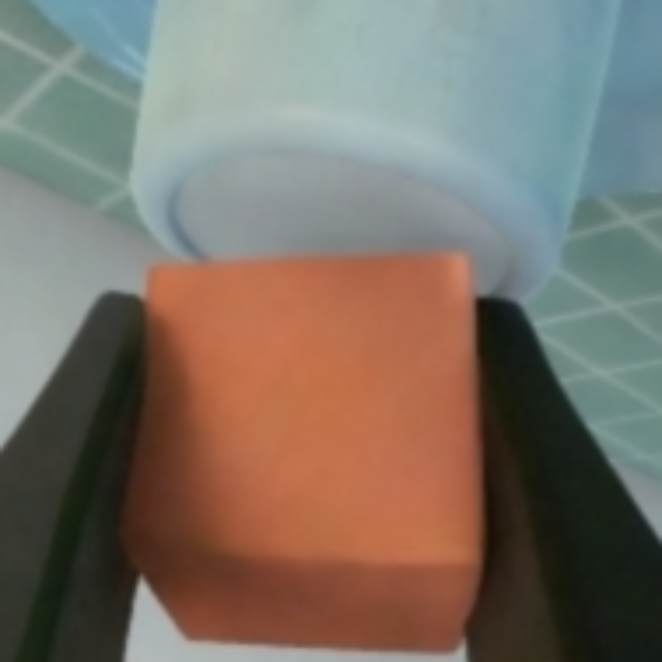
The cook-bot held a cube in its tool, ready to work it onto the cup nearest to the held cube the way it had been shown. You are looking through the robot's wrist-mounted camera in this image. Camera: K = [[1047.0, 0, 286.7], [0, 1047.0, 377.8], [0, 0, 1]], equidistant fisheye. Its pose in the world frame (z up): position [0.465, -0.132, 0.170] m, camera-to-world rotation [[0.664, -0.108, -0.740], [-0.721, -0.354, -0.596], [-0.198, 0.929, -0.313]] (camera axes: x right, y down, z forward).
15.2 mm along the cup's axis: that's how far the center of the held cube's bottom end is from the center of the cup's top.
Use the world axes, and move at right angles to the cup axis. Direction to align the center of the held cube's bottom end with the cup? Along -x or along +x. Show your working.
Move right ≈ 0.2 mm, along [0.65, -0.76, 0.00]
Move to the far side ≈ 3.9 mm, along [-0.76, -0.65, 0.00]
x: 0.2 × 0.65 + 3.9 × -0.76 = -2.8 mm
Answer: -x
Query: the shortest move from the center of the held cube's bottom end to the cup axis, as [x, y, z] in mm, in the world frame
[-2.8, -2.6, 0.0]
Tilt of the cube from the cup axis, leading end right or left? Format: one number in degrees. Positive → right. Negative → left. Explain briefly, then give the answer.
Leading end at (318, 340)
30 mm back along its center line: (310, 581)
If it were straight, that would be at (267, 585)
The difference has a component of 39.6 px right
At about 9.09 px/mm, that's 39.6 / 9.09 = 4.4 mm
Its tail end leans asin(4.4 / 30) = 8° that way, so its leading end points left
Answer: -8
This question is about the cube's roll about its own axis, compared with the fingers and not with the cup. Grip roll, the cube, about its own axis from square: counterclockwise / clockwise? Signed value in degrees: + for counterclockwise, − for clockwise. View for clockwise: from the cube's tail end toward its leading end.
+8
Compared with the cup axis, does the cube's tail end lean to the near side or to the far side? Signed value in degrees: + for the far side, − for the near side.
-10
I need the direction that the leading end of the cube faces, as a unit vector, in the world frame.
[-0.23, 0.00, -0.97]
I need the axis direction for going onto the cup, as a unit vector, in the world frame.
[0.00, 0.00, -1.00]
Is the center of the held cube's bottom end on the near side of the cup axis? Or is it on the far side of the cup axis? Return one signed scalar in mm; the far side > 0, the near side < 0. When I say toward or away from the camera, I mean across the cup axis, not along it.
-3.9
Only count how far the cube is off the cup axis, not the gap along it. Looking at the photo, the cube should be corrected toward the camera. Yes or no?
No
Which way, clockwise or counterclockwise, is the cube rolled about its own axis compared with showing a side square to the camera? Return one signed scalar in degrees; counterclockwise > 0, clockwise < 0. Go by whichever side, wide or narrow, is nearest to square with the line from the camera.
+6
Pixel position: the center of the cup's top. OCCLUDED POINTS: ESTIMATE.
(339, 242)
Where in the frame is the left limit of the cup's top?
(130, 201)
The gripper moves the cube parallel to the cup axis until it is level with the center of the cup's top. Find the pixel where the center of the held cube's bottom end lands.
(341, 228)
